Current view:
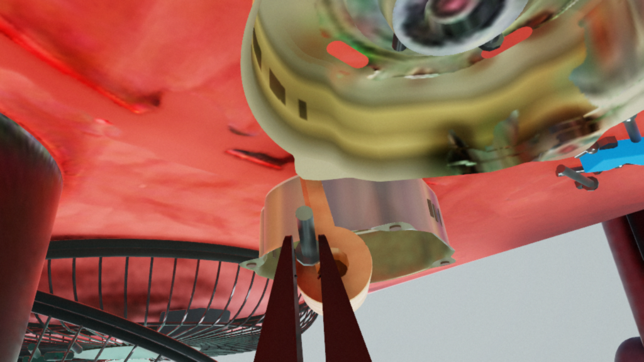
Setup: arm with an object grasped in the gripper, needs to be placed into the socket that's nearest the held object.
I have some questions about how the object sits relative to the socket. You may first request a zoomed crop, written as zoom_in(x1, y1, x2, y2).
zoom_in(270, 180, 380, 290)
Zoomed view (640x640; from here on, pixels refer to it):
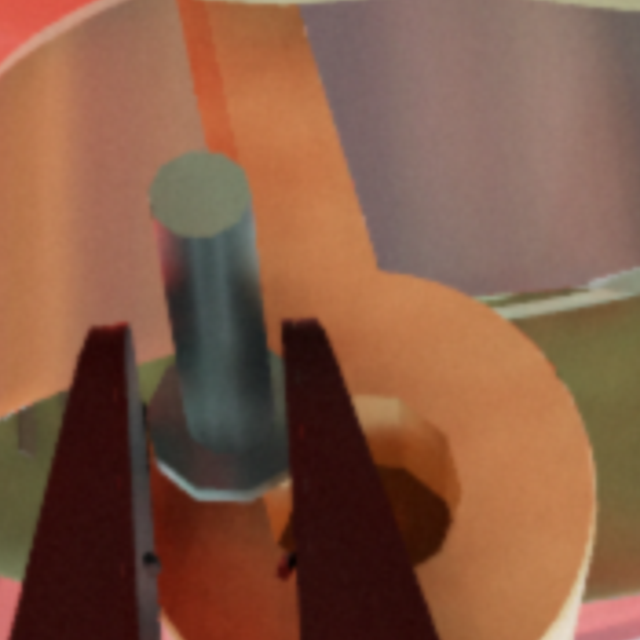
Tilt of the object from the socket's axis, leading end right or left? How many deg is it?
3° left
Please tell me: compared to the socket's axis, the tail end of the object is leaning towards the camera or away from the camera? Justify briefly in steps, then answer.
If it were straight, the object would be seen about 17° from end-on
It's seen about 27° from end-on
Its tail end leans 27 - 17 = 10° away from the camera, so its leading end points towards the camera
Final answer: Away
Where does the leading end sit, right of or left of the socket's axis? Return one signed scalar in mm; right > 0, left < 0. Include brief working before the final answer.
Leading end at (234, 444), socket at (361, 488)
Gap along the axis ≈ 9.3 mm
Pushed straight in, it lands at (252, 507)
Its miss has a component of 111.1 px left
Scale that way ≈ 24.13 px/mm
Offset = 111.1 / 24.13 = 4.6 mm
Final answer: -4.6
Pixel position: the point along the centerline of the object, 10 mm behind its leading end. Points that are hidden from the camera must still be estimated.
(215, 313)
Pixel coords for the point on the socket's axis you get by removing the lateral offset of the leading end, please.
(353, 423)
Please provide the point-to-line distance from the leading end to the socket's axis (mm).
4.6
